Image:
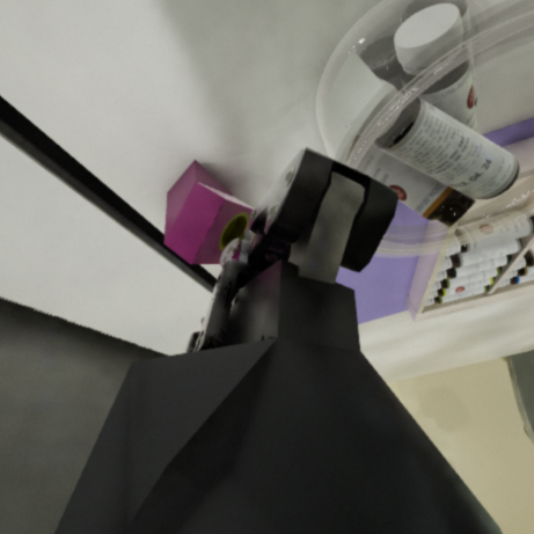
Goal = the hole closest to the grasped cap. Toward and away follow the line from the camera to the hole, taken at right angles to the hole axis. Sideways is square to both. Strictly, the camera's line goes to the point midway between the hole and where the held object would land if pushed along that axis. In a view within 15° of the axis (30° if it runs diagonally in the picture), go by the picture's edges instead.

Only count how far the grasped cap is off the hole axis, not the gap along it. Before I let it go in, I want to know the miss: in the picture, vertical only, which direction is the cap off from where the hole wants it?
Down
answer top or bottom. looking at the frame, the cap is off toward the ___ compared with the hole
bottom
